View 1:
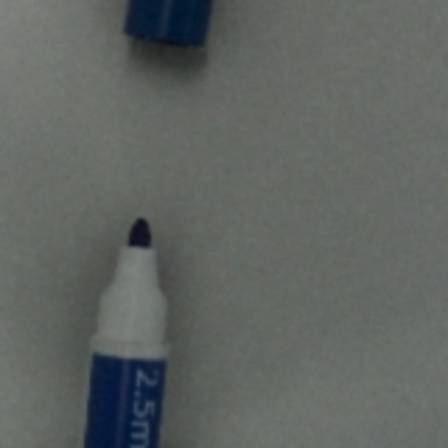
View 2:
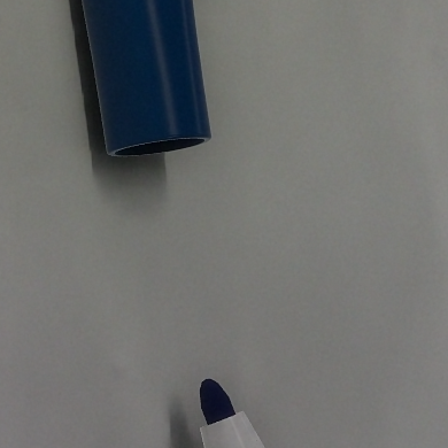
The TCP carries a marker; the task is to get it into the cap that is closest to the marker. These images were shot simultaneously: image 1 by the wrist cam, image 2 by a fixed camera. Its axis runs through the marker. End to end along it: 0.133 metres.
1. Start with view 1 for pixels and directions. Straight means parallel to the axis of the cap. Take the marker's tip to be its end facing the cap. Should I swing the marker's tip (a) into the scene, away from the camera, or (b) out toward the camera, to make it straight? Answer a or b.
b
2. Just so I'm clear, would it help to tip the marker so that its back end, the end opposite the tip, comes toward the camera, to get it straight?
No
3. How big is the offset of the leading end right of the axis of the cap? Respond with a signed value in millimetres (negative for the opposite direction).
1.8
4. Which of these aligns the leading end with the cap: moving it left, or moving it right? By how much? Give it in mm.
Left, 1.8 mm
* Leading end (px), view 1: (141, 218)
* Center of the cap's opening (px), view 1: (163, 42)
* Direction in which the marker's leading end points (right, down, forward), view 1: [0.09, -0.99, -0.07]
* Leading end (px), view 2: (205, 378)
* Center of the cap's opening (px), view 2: (159, 147)
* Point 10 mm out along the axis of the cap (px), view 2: (169, 212)
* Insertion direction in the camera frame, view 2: [-0.14, -0.97, 0.20]
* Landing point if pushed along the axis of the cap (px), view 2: (170, 146)
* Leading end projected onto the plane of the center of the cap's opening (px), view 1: (173, 43)
